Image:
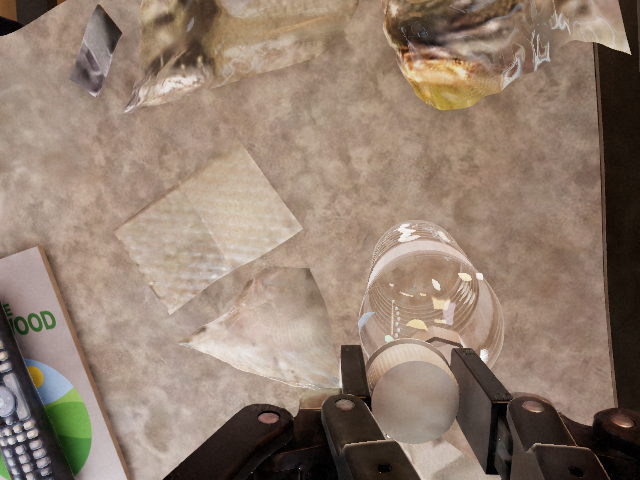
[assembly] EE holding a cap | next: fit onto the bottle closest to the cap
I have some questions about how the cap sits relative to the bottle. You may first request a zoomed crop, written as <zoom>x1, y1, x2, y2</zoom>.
<zoom>280, 230, 530, 480</zoom>
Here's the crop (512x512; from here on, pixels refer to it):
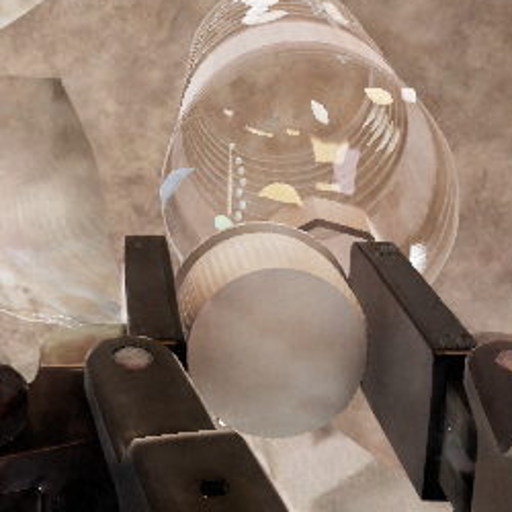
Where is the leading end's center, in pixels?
[258, 311]
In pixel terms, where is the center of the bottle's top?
[325, 284]
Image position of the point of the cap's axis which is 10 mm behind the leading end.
[270, 337]
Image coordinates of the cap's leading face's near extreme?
[246, 221]
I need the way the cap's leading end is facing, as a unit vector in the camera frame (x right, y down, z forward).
[0.00, -0.12, 0.99]
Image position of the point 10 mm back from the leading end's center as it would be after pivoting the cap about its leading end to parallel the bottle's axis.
[260, 340]
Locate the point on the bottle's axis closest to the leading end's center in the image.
[333, 319]
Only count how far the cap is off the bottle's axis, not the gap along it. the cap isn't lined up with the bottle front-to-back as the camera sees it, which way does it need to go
back, away from the camera
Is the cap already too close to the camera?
Yes
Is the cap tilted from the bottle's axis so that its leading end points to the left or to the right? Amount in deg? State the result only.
Left, 9°
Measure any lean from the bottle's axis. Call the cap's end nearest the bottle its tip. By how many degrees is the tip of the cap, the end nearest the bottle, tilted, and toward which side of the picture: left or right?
9° to the left
